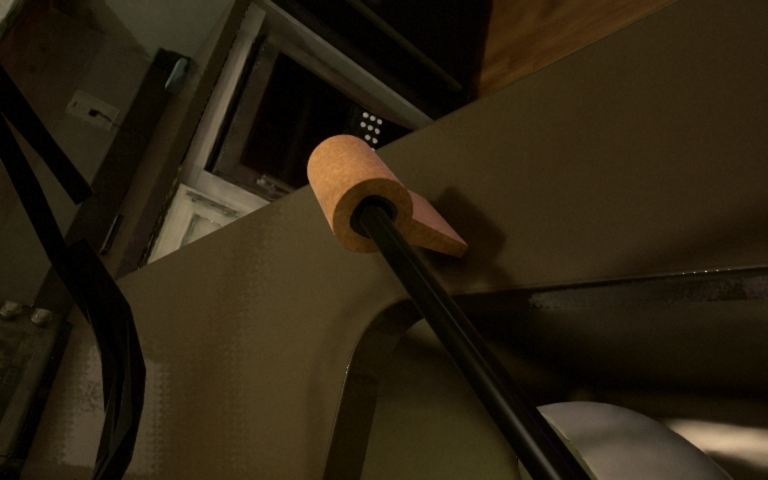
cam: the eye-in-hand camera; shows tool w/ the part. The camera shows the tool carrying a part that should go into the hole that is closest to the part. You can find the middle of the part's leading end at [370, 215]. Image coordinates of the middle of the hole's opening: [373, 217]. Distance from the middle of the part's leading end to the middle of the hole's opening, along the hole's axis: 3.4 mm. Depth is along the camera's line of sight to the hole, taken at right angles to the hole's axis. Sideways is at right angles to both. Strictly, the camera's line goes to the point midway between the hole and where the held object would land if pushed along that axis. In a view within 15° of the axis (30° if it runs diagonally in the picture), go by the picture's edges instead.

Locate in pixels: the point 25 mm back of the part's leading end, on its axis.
[401, 256]
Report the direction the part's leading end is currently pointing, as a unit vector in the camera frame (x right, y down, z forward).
[-0.36, -0.51, 0.78]
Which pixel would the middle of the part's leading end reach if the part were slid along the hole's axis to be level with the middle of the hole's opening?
[367, 210]
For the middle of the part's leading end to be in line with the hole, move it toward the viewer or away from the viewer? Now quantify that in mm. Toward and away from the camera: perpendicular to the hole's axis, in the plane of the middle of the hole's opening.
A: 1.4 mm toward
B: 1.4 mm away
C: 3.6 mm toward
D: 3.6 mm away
D
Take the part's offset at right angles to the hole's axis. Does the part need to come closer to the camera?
No.
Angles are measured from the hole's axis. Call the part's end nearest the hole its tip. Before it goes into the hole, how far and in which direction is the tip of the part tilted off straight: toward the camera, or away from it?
2° toward the camera
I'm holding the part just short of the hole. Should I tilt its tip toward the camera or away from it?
Away from the camera.
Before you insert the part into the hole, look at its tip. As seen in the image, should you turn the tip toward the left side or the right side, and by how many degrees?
The right side, 2 degrees
